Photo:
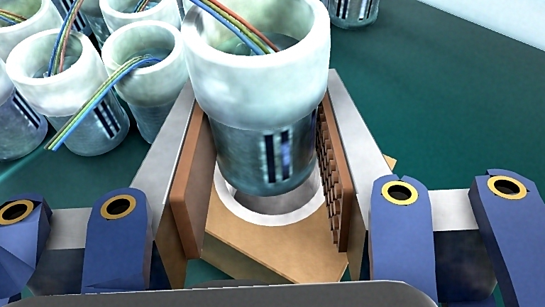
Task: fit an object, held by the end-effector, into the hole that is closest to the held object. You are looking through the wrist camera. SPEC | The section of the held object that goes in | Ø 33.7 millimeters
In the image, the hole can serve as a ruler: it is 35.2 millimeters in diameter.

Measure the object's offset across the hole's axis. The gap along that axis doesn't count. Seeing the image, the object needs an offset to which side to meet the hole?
The right
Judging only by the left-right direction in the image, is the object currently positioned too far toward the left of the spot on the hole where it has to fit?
Yes
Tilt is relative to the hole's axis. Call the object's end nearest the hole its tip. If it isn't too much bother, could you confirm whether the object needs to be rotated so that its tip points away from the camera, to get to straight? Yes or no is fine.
Yes
